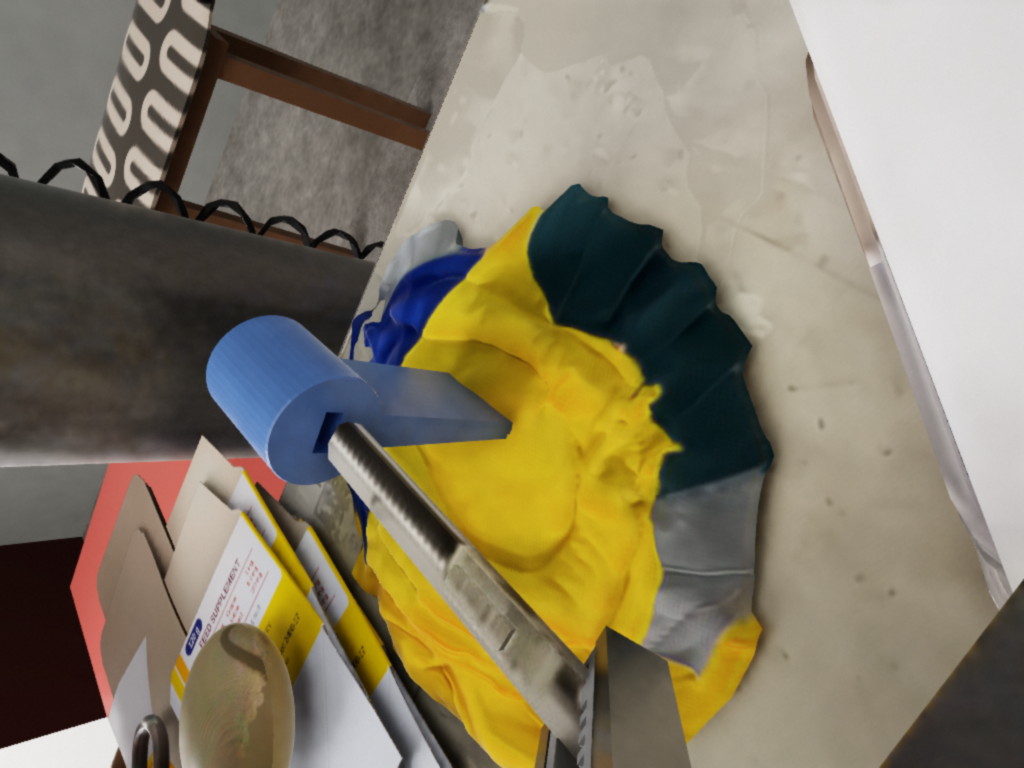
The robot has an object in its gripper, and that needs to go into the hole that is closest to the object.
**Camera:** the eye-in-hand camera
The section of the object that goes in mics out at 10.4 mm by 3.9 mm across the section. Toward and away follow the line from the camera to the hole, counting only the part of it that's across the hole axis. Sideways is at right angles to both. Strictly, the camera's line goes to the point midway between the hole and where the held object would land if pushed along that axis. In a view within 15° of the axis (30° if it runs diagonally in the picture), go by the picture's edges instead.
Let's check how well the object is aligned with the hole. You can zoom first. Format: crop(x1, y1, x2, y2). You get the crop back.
crop(300, 390, 470, 560)
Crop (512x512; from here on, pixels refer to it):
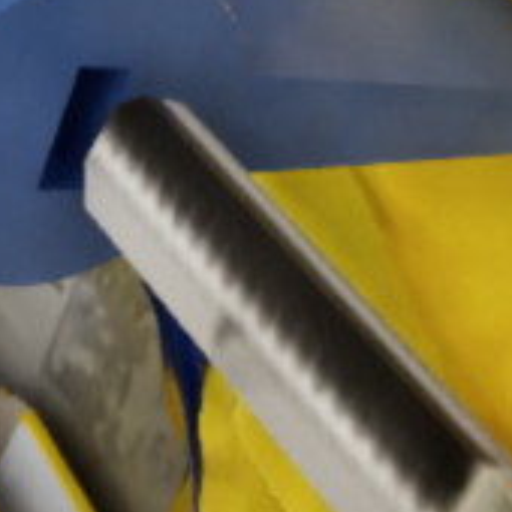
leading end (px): [119, 137]
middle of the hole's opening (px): [83, 129]
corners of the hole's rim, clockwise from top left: [79, 67], [131, 68], [87, 189], [35, 190]
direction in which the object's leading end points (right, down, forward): [-0.62, -0.48, 0.62]

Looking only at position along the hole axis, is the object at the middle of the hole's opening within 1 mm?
yes
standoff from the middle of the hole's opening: 0.8 mm
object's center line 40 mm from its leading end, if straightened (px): [417, 440]

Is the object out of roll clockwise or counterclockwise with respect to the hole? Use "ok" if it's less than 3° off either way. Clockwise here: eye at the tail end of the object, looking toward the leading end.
clockwise

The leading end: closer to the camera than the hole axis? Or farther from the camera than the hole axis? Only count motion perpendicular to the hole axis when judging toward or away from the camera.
farther

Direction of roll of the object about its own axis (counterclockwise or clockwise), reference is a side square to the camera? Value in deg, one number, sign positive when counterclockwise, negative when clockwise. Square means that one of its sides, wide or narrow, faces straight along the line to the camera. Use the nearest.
30

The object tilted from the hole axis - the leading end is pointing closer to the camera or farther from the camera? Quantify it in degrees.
farther, 2°
